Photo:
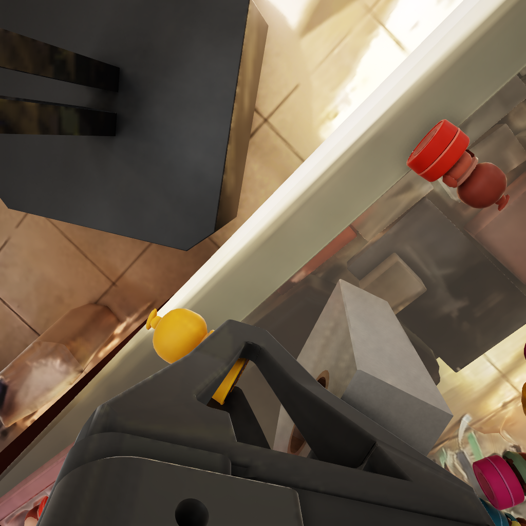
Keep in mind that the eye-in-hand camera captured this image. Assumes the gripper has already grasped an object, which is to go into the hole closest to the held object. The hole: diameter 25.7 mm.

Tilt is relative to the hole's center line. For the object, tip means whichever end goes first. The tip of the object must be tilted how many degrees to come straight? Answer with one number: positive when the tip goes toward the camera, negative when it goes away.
-4.0°
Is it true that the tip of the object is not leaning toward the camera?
No
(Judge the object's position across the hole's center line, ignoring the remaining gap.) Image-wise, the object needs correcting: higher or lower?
Lower
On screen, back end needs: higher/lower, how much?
Lower, 4.0°
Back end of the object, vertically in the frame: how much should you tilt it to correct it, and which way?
4.0°, down
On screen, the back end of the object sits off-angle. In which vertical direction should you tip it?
Down
